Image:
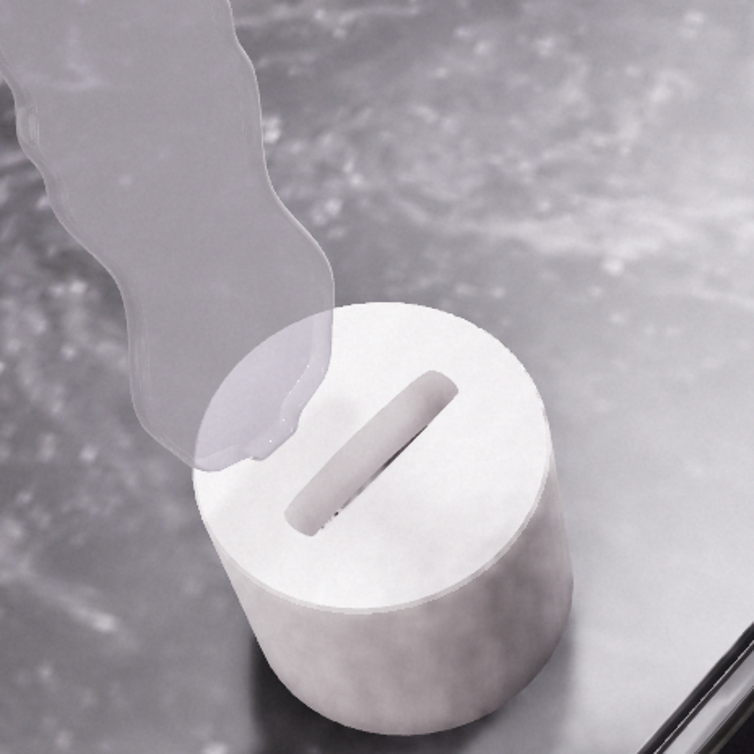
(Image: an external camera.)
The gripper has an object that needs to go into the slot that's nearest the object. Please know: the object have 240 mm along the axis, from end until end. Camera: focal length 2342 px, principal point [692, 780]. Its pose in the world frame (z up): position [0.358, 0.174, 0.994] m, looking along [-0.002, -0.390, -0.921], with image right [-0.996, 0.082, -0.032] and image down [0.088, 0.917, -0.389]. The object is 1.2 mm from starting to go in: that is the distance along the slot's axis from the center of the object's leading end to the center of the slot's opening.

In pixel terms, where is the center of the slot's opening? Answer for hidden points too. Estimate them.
[370, 450]

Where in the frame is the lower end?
[274, 446]

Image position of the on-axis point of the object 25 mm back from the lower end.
[211, 291]

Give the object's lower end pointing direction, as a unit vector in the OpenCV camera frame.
[0.12, 0.54, 0.83]

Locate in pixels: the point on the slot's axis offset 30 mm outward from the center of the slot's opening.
[324, 301]

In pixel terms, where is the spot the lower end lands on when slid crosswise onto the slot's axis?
[368, 445]

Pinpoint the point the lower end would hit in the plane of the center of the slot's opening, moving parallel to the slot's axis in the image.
[276, 452]

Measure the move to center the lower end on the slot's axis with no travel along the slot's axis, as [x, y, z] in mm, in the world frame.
[-10.9, 0.9, 0.0]

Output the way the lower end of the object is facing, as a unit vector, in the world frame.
[-0.07, 0.18, -0.98]

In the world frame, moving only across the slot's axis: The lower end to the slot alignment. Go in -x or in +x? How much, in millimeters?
11 mm -x

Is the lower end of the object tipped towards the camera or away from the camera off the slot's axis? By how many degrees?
11° towards

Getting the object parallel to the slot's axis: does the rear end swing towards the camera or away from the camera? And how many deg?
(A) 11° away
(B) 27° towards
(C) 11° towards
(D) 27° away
C

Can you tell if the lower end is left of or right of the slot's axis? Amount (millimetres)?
10 mm left

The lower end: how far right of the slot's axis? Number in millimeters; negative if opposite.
-10

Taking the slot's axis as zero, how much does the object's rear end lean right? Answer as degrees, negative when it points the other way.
-1

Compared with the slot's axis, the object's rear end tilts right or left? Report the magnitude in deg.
1° left

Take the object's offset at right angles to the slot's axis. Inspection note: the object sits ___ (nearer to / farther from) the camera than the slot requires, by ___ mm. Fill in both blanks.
Farther from, 4 mm

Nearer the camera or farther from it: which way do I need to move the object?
Nearer the camera.

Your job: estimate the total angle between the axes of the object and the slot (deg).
11
